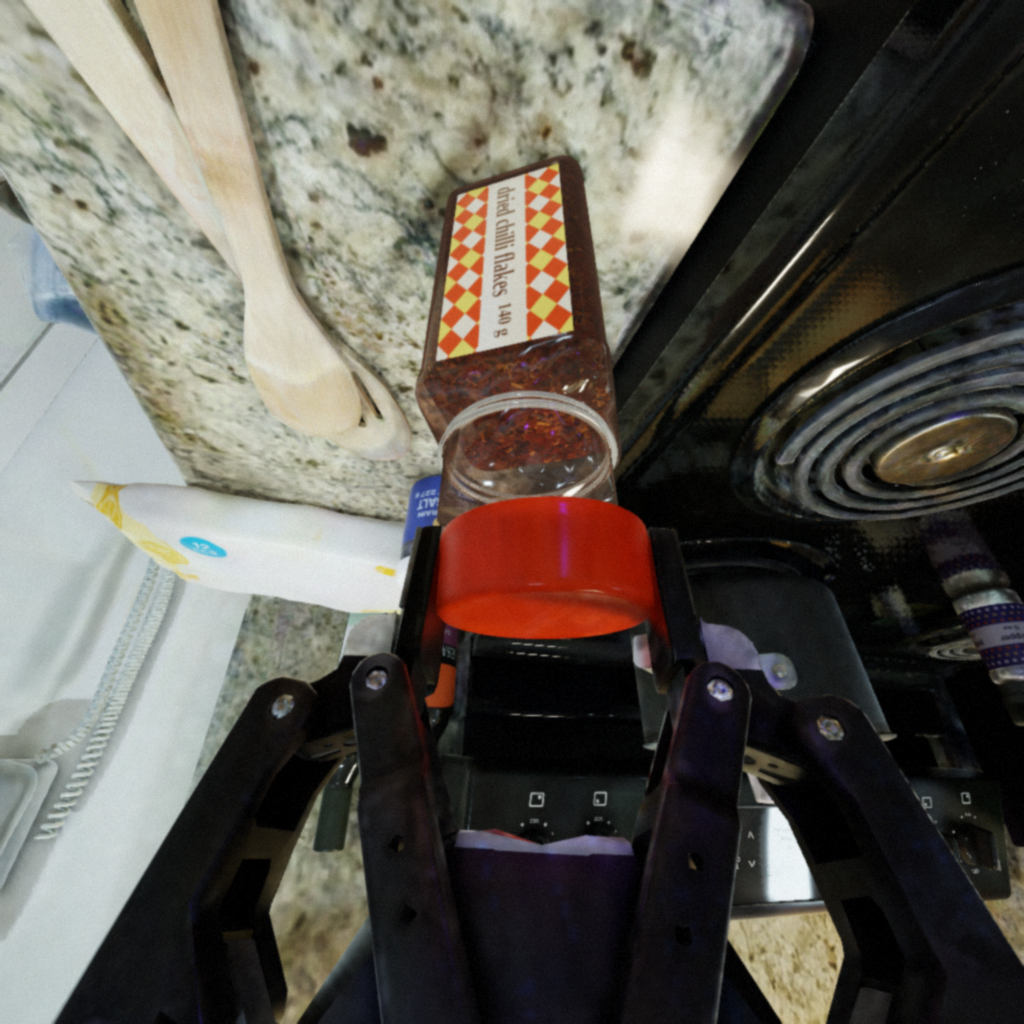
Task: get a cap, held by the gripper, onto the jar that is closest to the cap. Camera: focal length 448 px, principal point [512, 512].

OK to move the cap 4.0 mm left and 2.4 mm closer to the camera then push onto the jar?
No. Swing the cap's tail end 4° closer to the camera, pivoting on its leading end. Then make that move, and slide it straight on.
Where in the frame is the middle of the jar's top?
[527, 523]
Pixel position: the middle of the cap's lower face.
[542, 541]
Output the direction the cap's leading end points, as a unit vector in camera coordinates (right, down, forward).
[0.01, -0.90, 0.44]
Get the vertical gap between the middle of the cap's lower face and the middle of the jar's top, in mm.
4.4 mm
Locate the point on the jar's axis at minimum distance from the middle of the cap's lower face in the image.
[527, 537]
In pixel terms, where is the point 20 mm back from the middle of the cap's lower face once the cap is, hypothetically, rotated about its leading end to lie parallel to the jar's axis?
[544, 610]
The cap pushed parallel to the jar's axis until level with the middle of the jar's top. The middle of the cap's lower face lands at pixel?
[541, 527]
